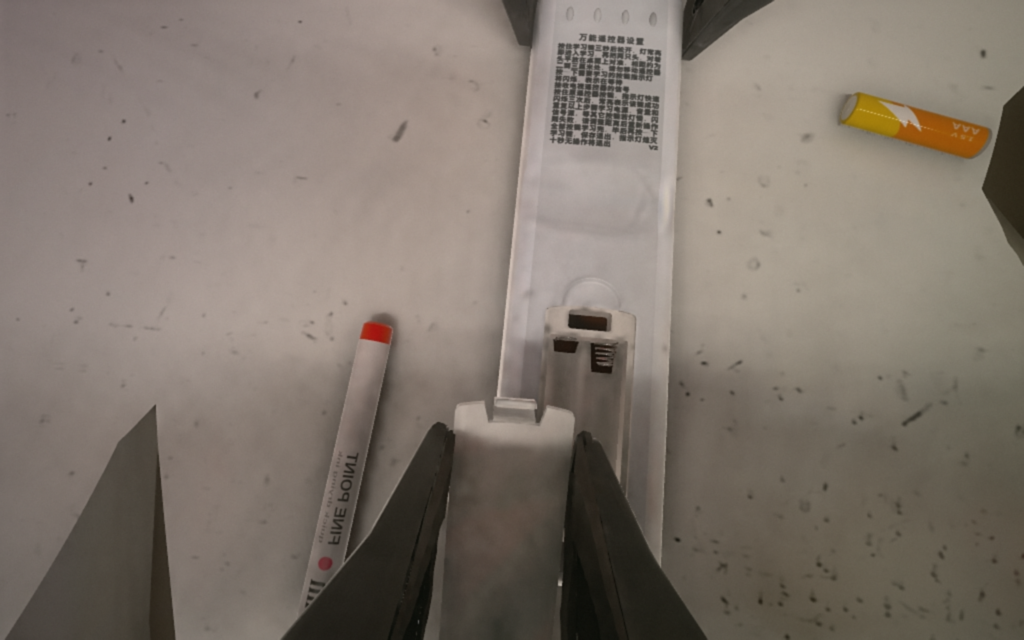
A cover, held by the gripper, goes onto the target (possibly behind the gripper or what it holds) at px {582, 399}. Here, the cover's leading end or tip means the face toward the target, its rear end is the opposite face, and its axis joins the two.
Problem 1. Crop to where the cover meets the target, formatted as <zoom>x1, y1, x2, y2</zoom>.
<zoom>150, 50, 740, 640</zoom>
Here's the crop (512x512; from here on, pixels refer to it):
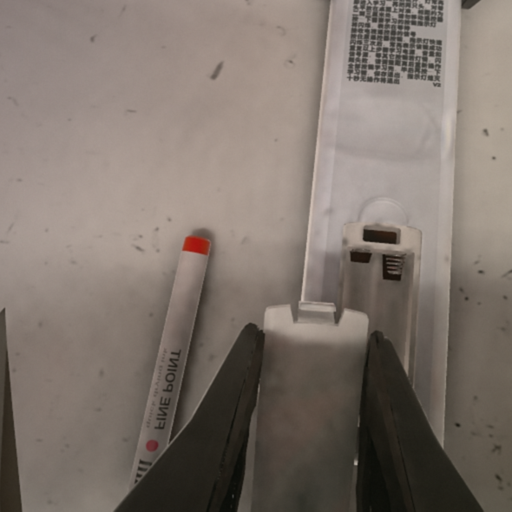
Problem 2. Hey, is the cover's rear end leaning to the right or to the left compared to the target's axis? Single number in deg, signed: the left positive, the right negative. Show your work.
Leading end at (315, 304)
10 mm back along its center line: (317, 316)
If it were straight, that would be at (315, 304)
The difference has a component of 1.7 px to the right
At about 4.22 px/mm, that's 1.7 / 4.22 = 0.4 mm
Its rear end leans asin(0.4 / 10) = 2° that way, so its leading end points to the left
Answer: -2
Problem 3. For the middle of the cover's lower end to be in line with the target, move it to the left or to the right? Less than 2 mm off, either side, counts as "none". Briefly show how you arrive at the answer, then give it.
Leading end at (315, 304), target at (375, 303)
Gap along the axis ≈ 25.1 mm
Pushed straight on, it lands at (316, 304)
Its miss has a component of 59.0 px to the left
Scale that way ≈ 3.18 px/mm
Offset = 59.0 / 3.18 = 18.6 mm
Answer: right
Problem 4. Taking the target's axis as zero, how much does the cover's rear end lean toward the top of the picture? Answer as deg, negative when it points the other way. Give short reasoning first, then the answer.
Leading end at (315, 304)
10 mm back along its center line: (317, 316)
If it were straight, that would be at (315, 304)
The difference has a component of 12.1 px toward the bottom of the picture
At about 4.28 px/mm, that's 12.1 / 4.28 = 2.8 mm
Its rear end leans asin(2.8 / 10) = 16° that way, so its leading end points toward the top of the picture
Answer: -16
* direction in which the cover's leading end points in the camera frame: [-0.03, -0.14, 0.99]
